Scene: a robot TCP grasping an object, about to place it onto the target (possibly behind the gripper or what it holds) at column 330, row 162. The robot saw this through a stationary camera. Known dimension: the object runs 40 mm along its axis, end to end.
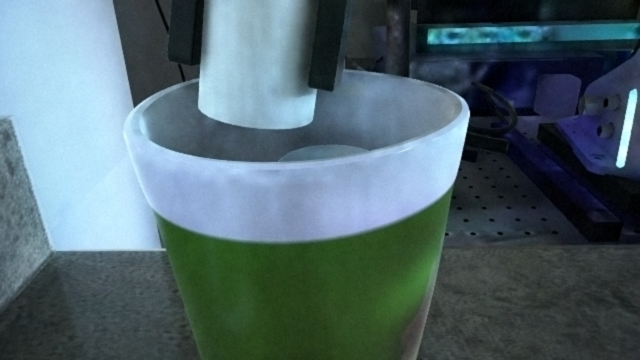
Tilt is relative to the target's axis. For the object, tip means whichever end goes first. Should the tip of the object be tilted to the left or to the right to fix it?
The tip should be tilted to the right.

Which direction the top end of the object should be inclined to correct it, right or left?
It should be inclined to the left.

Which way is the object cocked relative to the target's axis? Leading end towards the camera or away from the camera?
Towards

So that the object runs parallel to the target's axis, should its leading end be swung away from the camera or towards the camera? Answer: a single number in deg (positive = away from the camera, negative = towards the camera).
2

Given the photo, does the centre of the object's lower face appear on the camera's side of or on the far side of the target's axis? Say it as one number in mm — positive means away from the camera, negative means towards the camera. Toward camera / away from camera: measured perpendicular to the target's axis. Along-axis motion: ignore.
3.4

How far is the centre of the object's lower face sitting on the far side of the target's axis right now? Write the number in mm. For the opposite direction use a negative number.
3.4

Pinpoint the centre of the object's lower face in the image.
[256, 111]

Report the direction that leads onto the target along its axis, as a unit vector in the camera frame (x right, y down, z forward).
[0.02, 0.90, 0.43]

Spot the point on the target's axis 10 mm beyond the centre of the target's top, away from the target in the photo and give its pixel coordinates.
[329, 132]

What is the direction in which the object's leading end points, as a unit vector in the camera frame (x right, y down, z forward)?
[-0.14, 0.91, 0.39]

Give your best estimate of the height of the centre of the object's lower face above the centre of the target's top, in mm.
16.6 mm

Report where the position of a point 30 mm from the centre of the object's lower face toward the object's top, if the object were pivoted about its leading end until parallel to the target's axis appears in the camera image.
[248, 7]

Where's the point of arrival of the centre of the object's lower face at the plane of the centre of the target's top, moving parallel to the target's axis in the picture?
[260, 161]

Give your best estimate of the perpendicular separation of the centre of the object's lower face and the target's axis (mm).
22.2 mm
